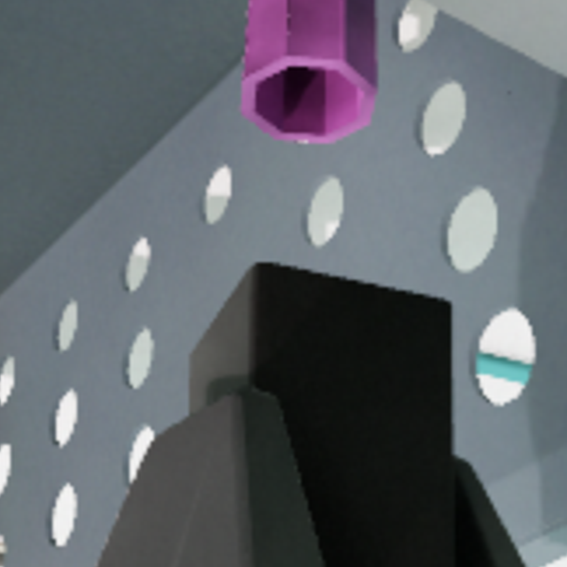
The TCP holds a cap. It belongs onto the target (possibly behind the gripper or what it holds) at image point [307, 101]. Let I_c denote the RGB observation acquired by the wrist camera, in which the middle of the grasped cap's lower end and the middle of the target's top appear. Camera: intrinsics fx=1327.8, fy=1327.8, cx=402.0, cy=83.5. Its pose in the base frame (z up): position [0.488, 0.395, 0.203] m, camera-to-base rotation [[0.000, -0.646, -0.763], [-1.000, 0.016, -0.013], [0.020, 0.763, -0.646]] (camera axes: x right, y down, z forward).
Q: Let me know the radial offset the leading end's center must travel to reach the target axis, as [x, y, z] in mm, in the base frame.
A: [0.2, 1.6, 0.0]
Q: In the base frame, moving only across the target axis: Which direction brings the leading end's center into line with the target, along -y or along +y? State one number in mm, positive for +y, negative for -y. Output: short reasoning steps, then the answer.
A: Move right ≈ -1.7 mm, along [-0.07, -1.00, 0.00]
Move farther from the camera ≈ -0.1 mm, along [-1.00, 0.07, 0.00]
y: -1.7 × -1.0 + -0.1 × 0.07 = 1.7 mm
=> +1.7
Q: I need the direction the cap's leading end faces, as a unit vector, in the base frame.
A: [0.00, 0.02, -1.00]
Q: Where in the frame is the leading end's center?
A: x=317, y=332
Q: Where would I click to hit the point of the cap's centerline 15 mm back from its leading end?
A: x=317, y=486
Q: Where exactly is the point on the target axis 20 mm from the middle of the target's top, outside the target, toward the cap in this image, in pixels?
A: x=302, y=260
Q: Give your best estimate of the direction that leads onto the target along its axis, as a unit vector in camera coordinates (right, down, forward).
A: [-0.02, -0.76, 0.65]
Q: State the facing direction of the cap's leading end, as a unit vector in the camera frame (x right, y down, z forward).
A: [-0.04, -0.76, 0.64]
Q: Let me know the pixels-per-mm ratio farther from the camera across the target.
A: 5.9
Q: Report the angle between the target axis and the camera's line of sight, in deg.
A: 51°
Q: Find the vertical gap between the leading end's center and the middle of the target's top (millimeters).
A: 27.9 mm
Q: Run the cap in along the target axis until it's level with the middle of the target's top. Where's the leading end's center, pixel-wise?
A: x=323, y=102
